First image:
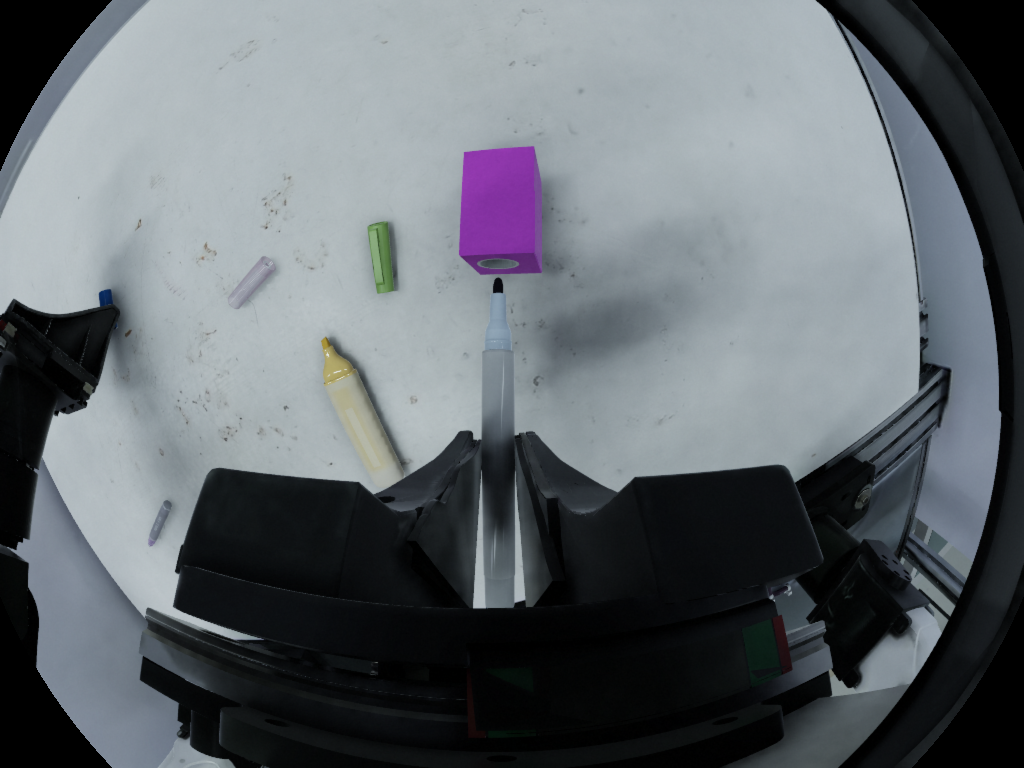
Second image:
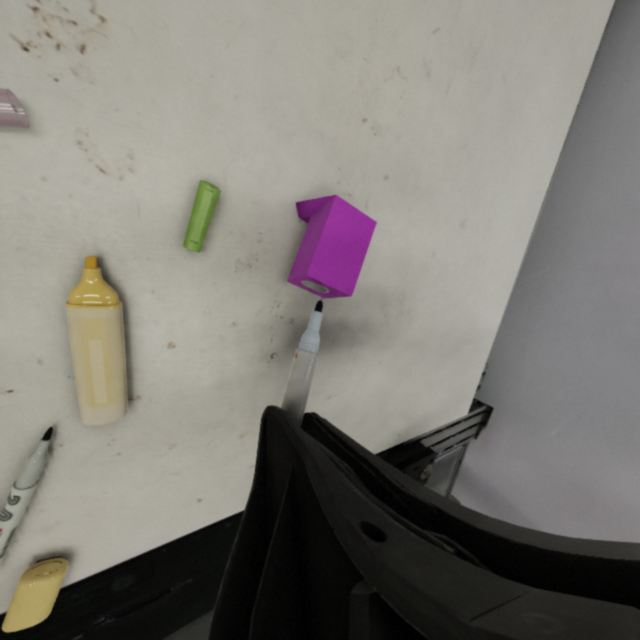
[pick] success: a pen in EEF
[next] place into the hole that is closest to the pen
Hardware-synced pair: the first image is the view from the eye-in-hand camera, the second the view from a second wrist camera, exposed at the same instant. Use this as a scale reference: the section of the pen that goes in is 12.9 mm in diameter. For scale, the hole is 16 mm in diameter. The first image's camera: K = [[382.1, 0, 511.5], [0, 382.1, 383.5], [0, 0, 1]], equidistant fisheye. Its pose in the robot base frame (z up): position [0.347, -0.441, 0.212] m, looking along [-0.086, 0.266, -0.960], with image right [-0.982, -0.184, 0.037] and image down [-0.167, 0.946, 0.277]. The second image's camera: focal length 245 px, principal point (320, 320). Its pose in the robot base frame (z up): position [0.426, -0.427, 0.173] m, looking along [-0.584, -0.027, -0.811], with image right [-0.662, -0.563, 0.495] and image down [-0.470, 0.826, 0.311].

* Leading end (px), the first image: (498, 277)
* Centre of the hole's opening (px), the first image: (498, 264)
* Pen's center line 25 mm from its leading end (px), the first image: (498, 336)
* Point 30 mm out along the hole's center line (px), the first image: (497, 330)
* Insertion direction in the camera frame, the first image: [0.01, -1.00, -0.06]
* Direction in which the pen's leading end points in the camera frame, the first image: [0.00, -1.00, 0.07]
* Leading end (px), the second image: (320, 300)
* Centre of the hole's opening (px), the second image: (315, 286)
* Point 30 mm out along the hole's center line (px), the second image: (299, 331)
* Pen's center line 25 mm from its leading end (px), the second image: (310, 341)
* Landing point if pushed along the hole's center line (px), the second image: (325, 287)
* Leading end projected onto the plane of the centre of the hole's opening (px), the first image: (498, 257)
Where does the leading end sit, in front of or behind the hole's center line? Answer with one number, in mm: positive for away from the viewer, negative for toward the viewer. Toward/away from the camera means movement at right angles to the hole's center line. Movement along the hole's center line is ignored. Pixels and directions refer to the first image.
-10.7
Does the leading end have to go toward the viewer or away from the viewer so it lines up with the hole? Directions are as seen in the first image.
Away
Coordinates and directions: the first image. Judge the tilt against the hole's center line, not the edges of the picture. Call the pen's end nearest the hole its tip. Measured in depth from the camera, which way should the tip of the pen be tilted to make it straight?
Toward the camera
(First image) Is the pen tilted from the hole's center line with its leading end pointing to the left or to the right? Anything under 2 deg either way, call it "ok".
ok
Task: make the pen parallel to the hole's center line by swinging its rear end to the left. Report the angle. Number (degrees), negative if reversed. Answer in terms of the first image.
0
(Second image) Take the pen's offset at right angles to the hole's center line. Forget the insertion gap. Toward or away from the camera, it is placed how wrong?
Too much toward the camera
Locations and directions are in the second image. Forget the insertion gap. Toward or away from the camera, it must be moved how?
Away from the camera
